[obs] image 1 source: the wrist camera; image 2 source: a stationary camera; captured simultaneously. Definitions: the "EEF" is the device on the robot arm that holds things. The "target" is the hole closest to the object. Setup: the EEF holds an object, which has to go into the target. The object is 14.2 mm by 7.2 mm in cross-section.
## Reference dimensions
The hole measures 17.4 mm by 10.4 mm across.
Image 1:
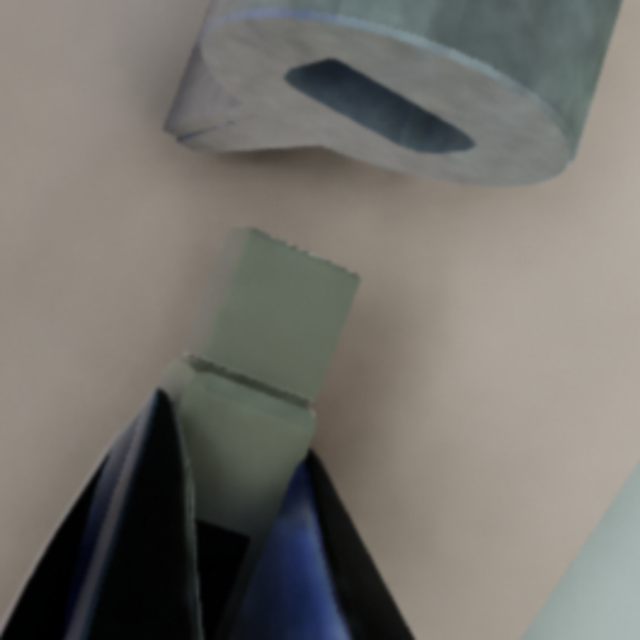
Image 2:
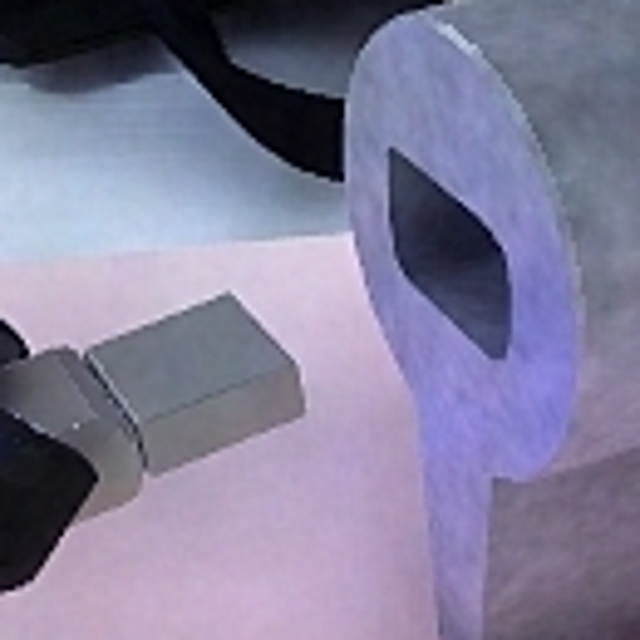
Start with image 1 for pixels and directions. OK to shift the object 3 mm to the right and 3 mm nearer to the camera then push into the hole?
Not yet. Tilt the object's tail end 5 deg nearer to the camera, pivoting on its leading end. Roll it 2 deg clockwise, as seen from its tail end. Then make that move, and slide it straight in.
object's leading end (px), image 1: (296, 249)
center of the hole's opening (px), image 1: (379, 110)
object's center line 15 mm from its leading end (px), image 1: (235, 411)
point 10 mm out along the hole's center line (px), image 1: (343, 216)
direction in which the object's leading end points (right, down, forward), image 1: [0.36, -0.93, 0.10]
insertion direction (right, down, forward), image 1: [0.34, -0.92, 0.19]
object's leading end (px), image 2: (269, 350)
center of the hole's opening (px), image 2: (445, 255)
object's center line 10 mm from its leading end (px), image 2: (140, 402)
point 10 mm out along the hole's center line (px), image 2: (315, 294)
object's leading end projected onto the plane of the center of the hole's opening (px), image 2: (440, 298)
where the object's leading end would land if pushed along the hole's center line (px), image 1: (344, 111)
